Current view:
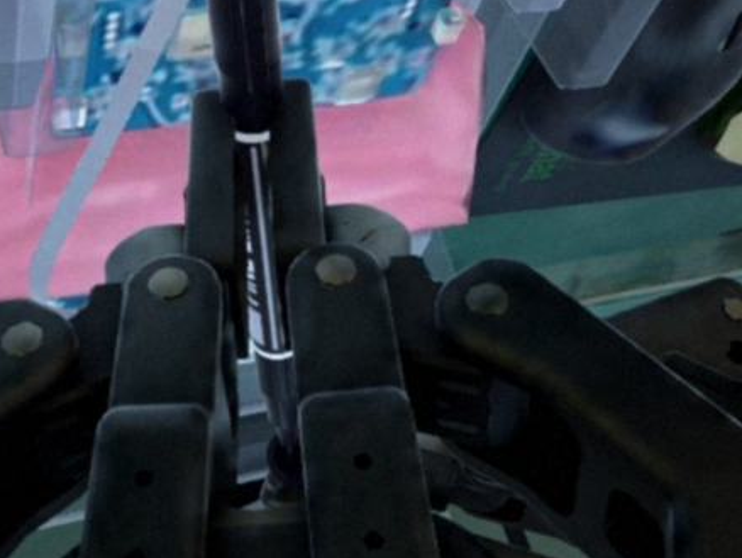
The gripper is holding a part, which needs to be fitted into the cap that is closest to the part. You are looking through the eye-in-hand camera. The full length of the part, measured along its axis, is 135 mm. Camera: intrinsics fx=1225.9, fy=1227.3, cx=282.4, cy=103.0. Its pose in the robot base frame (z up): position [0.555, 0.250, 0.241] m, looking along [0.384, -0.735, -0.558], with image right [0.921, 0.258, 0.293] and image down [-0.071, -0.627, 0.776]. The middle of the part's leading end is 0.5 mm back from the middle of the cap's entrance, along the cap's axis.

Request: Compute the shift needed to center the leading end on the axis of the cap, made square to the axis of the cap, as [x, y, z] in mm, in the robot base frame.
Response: [0.4, 0.1, 0.2]
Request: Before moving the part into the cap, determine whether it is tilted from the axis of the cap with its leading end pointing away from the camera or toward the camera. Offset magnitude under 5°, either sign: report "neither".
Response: Toward
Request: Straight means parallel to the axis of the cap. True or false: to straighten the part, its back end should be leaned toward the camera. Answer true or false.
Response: true
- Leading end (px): (290, 453)
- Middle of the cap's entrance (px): (292, 454)
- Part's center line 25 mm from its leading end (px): (283, 383)
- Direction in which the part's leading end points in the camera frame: [0.06, 0.73, 0.68]
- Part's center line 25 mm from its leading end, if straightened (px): (286, 412)
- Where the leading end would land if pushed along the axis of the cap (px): (290, 454)
